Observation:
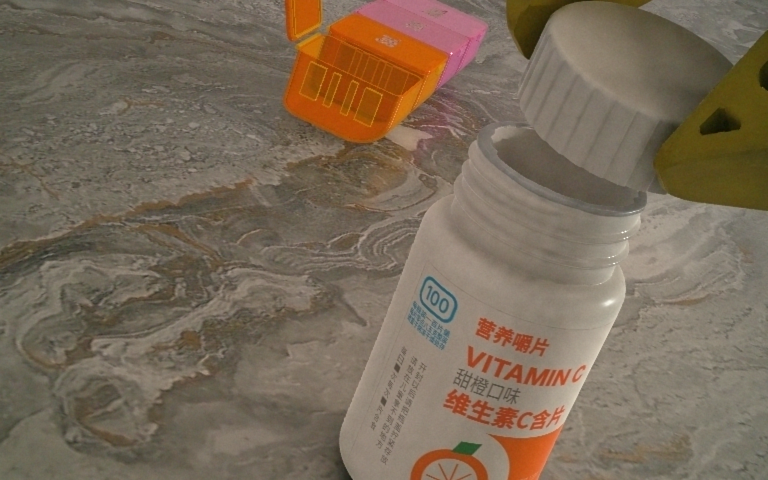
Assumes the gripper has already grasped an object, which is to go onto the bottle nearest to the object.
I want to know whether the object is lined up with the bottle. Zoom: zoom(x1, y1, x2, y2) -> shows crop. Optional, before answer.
zoom(338, 0, 768, 430)
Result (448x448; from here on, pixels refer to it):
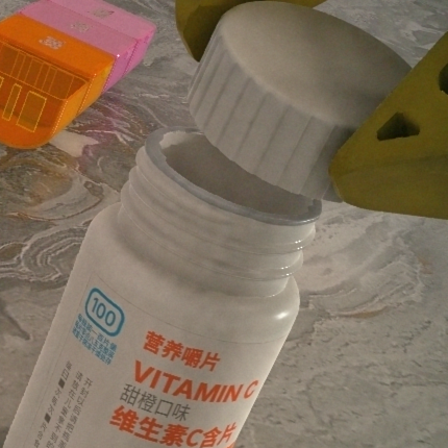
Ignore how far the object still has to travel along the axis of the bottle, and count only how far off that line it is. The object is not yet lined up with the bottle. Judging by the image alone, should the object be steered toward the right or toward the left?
Toward the left
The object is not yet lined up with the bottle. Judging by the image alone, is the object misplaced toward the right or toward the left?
Toward the right
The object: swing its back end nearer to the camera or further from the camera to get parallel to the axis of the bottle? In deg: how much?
further, 11°
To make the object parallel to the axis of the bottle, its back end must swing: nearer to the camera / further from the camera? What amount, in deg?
further, 11°
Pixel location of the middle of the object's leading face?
(292, 130)
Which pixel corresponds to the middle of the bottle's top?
(235, 171)
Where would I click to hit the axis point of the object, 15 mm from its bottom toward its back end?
(326, 63)
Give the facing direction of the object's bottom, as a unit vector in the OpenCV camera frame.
[-0.30, 0.74, 0.60]
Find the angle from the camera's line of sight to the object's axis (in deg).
62°
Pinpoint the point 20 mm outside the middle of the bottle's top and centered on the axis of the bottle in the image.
(277, 75)
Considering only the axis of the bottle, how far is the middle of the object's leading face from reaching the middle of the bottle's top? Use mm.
11.1 mm
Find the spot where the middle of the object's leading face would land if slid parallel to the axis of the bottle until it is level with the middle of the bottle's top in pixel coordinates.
(269, 182)
